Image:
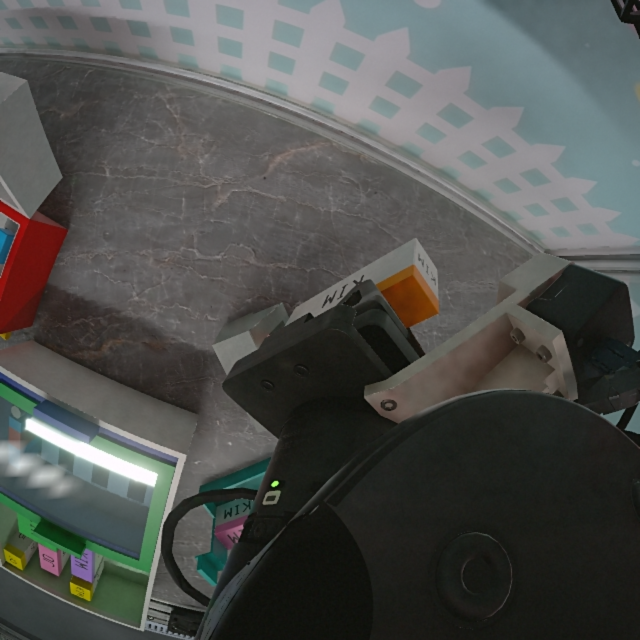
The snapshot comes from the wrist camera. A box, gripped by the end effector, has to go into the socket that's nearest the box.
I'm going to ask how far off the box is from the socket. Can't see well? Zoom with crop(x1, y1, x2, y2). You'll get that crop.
crop(180, 160, 460, 440)
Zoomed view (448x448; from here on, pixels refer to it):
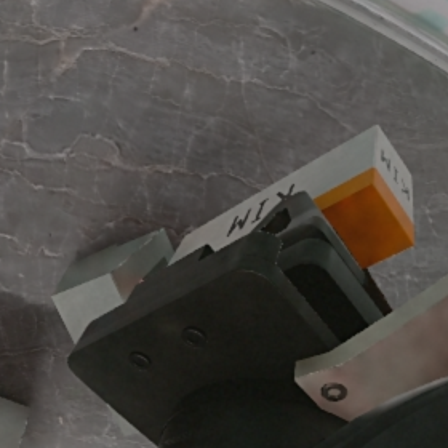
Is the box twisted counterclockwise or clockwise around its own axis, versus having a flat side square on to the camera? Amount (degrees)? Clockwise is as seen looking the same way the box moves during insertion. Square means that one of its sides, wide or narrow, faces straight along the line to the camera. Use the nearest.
24° counterclockwise
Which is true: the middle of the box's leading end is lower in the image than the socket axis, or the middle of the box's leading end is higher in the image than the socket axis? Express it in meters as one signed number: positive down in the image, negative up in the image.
-0.0028
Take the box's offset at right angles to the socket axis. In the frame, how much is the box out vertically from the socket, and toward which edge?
2.8 mm, toward the top edge
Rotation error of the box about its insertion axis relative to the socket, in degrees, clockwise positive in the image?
-15
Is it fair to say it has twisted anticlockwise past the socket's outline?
Yes
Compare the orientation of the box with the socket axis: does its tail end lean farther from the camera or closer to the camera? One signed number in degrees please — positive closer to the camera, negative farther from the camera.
+21
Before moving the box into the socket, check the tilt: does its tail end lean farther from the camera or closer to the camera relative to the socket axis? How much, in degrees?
21° closer
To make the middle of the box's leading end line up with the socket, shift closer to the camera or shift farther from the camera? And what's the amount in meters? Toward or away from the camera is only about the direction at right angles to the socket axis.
Unclear from this view: probably between 0.0070 m closer and 0.0030 m farther. A closer look or another angle would help.
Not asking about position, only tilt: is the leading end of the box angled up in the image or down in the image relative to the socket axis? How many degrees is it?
5° down
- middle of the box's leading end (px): (185, 288)
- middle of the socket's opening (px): (163, 301)
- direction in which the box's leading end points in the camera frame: [-0.73, 0.39, 0.56]
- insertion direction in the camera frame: [-0.91, 0.34, 0.23]
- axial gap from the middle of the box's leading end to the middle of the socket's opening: 0.0119 m
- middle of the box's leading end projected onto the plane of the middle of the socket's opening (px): (164, 295)
